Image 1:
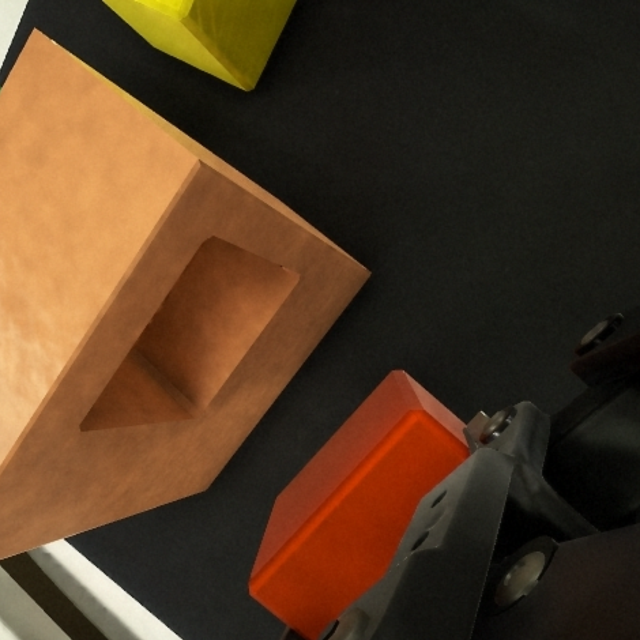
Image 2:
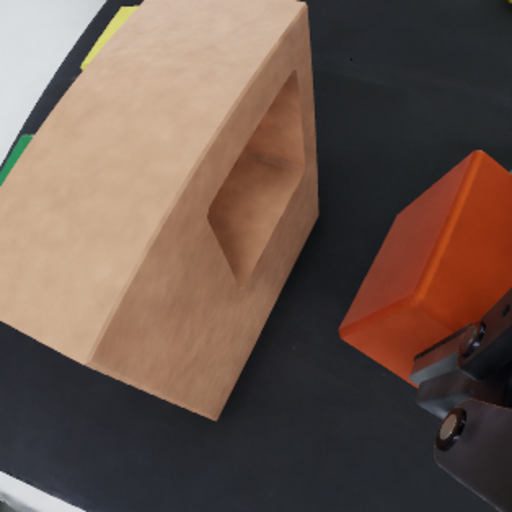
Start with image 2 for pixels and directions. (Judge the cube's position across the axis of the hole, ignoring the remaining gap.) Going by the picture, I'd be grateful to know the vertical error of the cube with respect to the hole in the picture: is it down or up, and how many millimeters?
Down, 1.8 mm

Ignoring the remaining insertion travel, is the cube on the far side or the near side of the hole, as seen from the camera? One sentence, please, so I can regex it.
It is on the far side.

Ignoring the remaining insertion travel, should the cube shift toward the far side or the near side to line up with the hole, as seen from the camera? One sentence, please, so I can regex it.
It should shift toward the near side.

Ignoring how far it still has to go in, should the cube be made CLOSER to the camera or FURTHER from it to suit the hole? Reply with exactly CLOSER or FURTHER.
CLOSER

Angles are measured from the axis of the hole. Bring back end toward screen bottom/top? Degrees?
Toward screen top, 12°

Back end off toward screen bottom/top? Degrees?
Toward screen bottom, 12°

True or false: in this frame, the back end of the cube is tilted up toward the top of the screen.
False

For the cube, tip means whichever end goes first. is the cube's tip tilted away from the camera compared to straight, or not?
no

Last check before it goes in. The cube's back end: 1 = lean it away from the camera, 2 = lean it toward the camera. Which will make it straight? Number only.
2

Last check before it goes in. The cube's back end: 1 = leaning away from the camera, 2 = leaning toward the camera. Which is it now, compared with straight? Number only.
1
